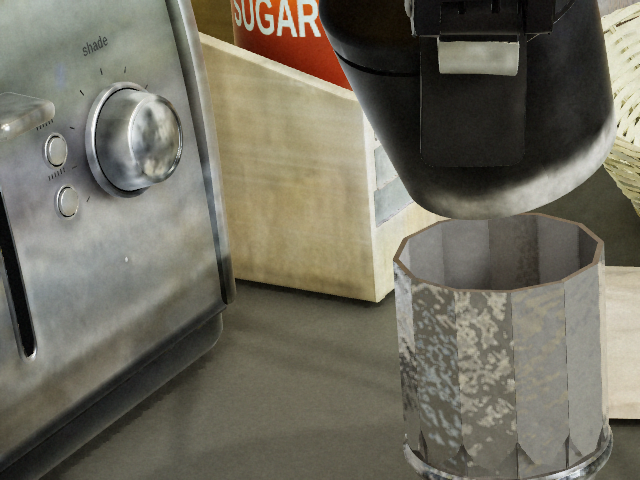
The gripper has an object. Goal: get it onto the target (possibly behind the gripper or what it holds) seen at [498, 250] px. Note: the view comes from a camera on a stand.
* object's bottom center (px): (510, 153)
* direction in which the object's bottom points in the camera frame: [0.32, 0.78, 0.55]
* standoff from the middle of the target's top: 2.5 cm
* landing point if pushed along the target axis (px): (514, 255)

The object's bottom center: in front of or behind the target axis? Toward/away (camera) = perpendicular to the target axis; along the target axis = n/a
in front

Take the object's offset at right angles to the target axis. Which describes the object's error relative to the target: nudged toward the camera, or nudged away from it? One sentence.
It's nudged toward the camera.

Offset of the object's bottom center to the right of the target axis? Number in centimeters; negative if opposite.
+0.4

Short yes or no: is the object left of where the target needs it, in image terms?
No

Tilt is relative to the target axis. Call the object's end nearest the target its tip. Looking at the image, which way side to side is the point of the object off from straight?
Right

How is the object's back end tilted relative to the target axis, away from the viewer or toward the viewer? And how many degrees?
toward, 13°

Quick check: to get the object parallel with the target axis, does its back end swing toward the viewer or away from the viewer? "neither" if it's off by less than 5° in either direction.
away
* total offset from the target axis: 0.5 cm
